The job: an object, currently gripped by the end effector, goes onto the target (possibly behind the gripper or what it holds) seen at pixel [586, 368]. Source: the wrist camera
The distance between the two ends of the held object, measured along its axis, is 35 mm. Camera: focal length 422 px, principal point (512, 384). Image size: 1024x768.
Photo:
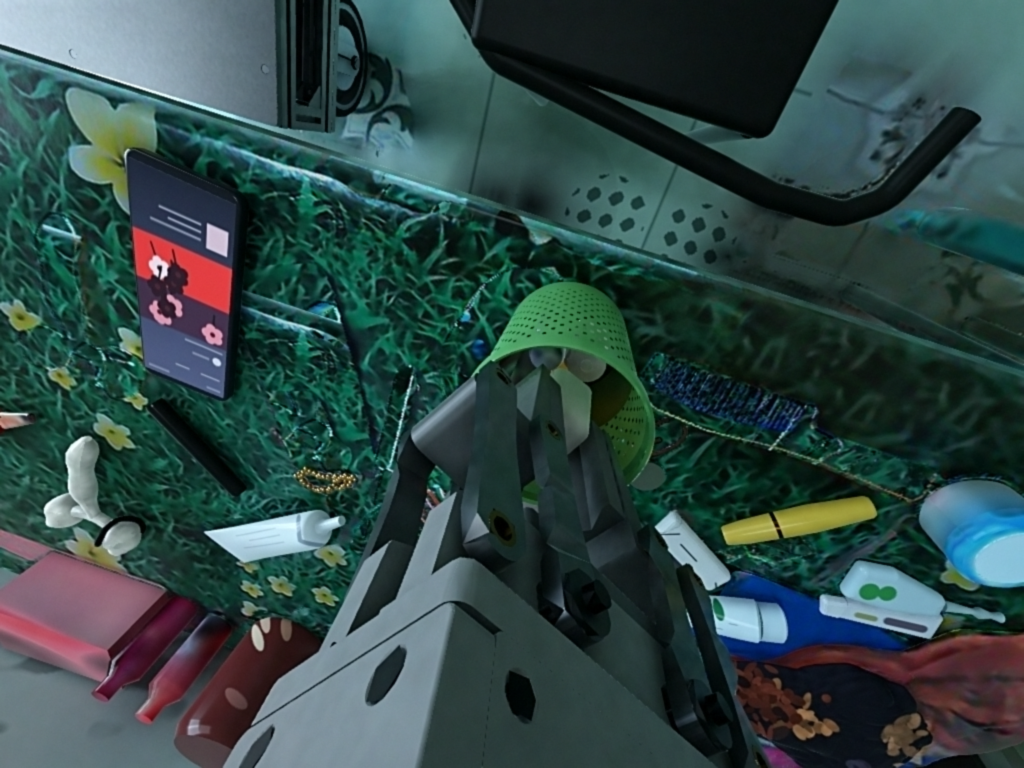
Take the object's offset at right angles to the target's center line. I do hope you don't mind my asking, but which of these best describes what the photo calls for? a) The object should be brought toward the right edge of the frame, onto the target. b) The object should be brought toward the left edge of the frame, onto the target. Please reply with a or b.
a
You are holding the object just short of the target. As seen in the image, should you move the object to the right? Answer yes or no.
Yes
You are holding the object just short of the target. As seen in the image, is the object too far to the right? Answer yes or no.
No
